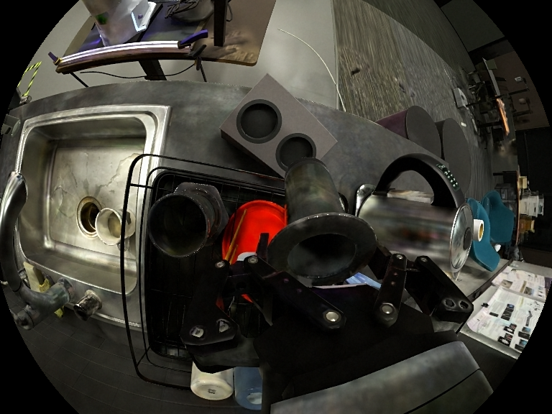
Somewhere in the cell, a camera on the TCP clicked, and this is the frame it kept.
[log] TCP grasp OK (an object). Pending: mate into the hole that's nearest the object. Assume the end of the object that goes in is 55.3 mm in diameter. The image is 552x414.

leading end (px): [307, 177]
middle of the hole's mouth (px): [296, 153]
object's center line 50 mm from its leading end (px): [312, 201]
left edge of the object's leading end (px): [284, 176]
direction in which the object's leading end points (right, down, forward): [0.03, -0.59, 0.80]

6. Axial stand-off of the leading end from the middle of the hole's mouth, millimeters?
Hard to tell at this size: about 71 to 104 mm. A closer look would help.
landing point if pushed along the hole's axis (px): [290, 158]

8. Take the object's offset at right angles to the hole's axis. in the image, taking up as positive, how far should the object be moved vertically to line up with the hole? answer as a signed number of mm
+7.0 mm

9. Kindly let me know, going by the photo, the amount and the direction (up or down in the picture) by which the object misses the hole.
Down, 7.0 mm

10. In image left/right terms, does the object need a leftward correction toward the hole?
No

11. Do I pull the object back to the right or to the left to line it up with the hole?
right

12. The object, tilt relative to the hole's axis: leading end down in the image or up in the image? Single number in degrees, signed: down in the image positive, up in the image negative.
-6

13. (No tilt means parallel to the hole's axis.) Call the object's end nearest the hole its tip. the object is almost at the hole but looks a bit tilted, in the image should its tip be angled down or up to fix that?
its tip should be angled down.
